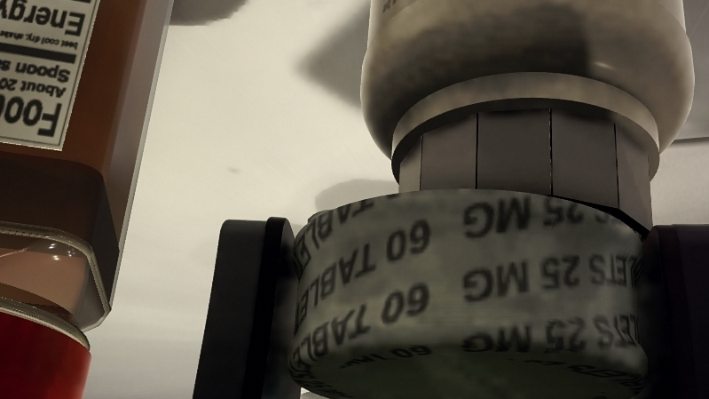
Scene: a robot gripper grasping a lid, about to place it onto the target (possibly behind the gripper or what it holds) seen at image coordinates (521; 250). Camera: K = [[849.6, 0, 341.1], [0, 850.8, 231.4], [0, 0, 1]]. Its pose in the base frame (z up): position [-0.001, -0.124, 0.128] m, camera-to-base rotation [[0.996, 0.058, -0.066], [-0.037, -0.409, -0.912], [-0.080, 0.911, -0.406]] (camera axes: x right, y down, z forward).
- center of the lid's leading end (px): (462, 259)
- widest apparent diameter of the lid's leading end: 348 px
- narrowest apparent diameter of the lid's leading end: 119 px
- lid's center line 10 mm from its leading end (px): (462, 343)
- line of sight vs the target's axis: 66.8°
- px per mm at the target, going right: 7.6
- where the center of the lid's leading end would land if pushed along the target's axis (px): (464, 200)
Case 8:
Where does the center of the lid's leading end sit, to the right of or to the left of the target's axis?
left
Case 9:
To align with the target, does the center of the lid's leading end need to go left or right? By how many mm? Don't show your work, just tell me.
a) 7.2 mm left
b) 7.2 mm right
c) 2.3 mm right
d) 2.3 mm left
b
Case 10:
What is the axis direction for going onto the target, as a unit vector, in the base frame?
[0.00, 0.00, -1.00]
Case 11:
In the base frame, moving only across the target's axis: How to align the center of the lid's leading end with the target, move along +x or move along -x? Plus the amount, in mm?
9.0 mm +x
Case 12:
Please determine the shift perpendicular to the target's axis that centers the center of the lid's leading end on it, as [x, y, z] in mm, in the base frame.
[9.0, -14.3, 0.0]
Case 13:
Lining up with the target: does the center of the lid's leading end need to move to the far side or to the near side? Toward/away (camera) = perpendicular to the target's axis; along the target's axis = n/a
far side
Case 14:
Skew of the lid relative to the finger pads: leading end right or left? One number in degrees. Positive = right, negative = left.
-0.2
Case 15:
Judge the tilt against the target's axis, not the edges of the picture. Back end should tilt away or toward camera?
toward
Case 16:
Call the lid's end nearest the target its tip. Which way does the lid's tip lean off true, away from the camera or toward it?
Toward
